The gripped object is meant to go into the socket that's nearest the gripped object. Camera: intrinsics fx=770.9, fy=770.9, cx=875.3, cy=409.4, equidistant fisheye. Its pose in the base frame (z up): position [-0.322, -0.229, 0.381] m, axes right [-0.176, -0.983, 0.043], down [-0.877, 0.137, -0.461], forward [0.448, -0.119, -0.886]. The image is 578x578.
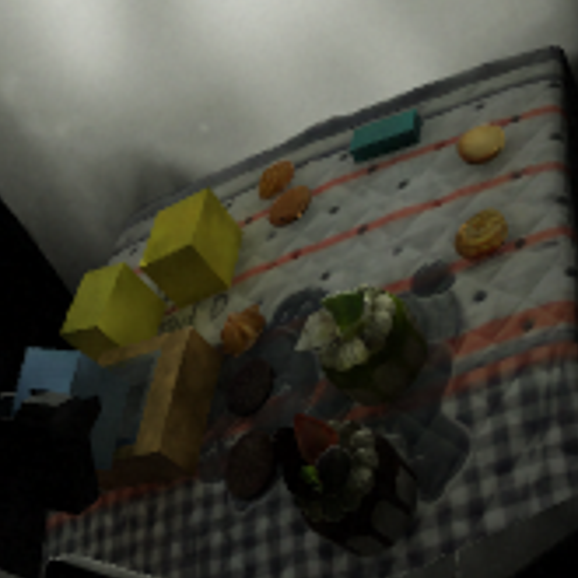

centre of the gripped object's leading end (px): [92, 423]
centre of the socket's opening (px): [118, 402]
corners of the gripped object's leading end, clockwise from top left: [75, 379], [130, 383], [111, 471], [57, 463]
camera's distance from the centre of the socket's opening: 63.5 cm
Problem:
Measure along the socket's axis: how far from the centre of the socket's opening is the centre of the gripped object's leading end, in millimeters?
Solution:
Unclear at this size: roughly 0 to 47 mm. A closer look would help.
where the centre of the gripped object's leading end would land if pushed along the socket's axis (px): [105, 433]
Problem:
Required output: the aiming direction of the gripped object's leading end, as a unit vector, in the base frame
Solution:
[0.18, 0.18, -0.97]
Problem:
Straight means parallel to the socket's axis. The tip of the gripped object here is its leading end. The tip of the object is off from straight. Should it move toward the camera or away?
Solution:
toward
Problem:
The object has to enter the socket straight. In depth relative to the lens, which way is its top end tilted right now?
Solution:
Toward the lens
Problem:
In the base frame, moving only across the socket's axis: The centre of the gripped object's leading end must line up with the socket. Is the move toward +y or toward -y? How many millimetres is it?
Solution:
Hard to tell from this view: somewhere between 14.0 mm -y and 4.0 mm +y. A closer look or another angle would help.
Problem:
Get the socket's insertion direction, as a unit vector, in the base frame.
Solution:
[0.00, 0.00, -1.00]
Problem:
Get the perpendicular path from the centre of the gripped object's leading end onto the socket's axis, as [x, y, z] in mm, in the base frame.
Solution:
[24.0, -5.9, 0.0]
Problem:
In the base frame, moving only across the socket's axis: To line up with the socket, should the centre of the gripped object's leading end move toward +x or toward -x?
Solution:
+x
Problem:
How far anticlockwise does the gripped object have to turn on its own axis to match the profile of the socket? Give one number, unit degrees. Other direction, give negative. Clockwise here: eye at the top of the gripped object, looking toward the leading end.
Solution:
+8
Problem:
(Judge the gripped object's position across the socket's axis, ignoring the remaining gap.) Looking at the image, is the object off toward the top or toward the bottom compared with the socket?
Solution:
It's off toward the bottom of the image.
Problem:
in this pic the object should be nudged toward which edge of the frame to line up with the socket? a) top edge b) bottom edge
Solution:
a
